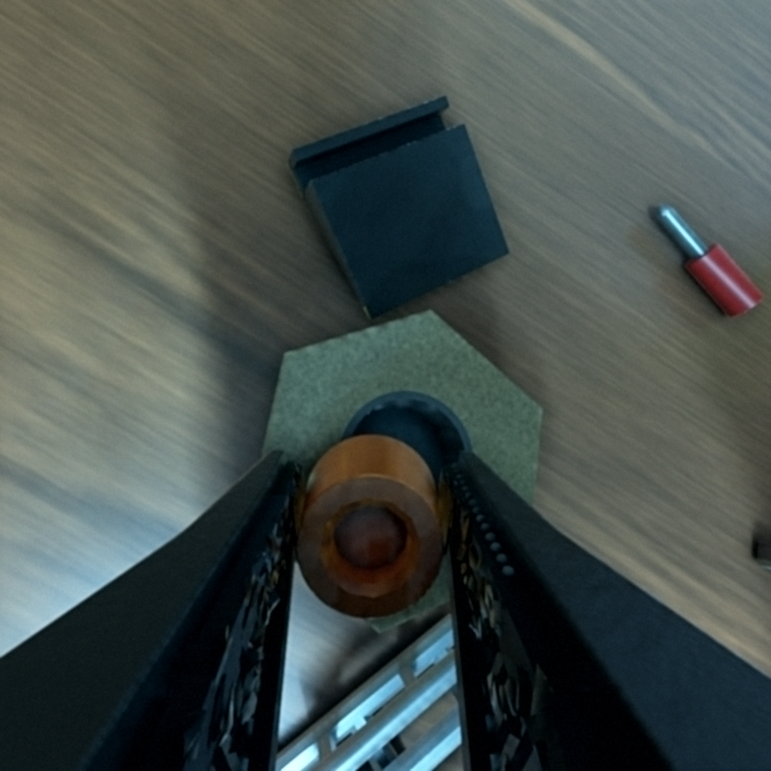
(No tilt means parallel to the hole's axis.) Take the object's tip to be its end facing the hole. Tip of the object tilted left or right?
Right
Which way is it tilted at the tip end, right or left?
right
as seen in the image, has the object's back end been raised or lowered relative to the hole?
it's been lowered.
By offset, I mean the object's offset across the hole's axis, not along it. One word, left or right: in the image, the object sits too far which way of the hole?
left
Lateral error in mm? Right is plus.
-10.4 mm
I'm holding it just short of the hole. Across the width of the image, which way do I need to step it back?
To the right.
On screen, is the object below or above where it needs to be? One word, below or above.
below
